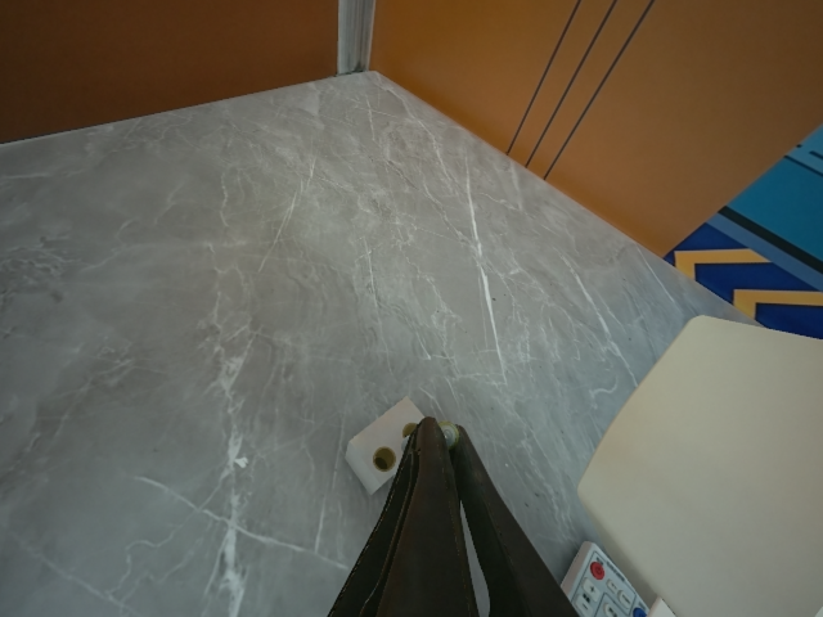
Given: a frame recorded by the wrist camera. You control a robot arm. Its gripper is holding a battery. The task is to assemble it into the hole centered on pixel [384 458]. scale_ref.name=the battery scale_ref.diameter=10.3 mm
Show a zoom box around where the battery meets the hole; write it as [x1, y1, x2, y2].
[330, 380, 460, 510]
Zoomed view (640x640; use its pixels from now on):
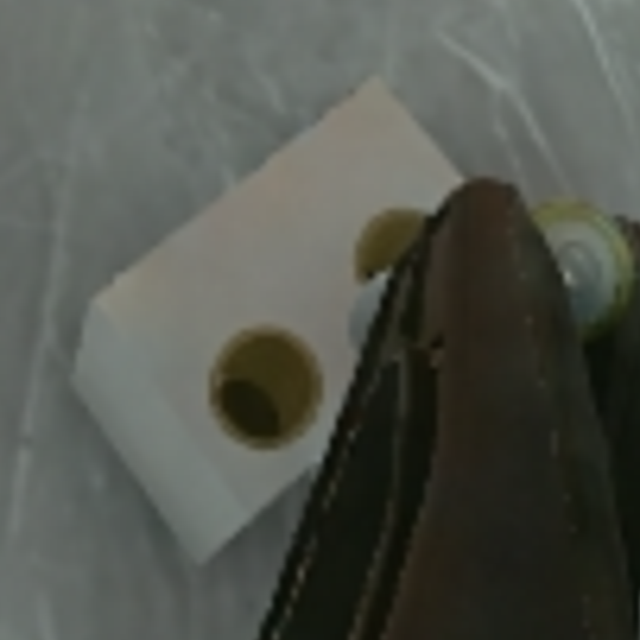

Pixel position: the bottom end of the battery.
[396, 328]

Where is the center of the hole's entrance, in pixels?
[266, 386]

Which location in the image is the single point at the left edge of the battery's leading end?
[345, 325]

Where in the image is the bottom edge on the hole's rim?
[263, 440]

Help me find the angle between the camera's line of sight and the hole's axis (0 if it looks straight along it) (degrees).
13

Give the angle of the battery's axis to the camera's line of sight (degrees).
19

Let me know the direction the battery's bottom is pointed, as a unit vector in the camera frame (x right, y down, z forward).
[-0.31, 0.46, 0.83]

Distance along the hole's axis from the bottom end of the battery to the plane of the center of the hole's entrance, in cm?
Can't tell exactly from nearly end-on: about 2.60 to 4.70 cm. A side view would help.

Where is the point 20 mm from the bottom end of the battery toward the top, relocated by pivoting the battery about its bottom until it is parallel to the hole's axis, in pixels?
[444, 278]

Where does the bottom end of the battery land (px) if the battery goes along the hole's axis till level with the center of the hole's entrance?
[336, 392]

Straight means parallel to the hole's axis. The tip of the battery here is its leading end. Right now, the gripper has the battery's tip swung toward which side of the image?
Left

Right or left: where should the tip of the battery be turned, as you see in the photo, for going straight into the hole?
right

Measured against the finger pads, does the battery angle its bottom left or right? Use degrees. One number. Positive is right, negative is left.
0

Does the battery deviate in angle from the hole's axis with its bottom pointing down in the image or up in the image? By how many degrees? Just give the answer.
6° up

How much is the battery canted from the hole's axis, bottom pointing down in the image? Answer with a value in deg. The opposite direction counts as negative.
-6
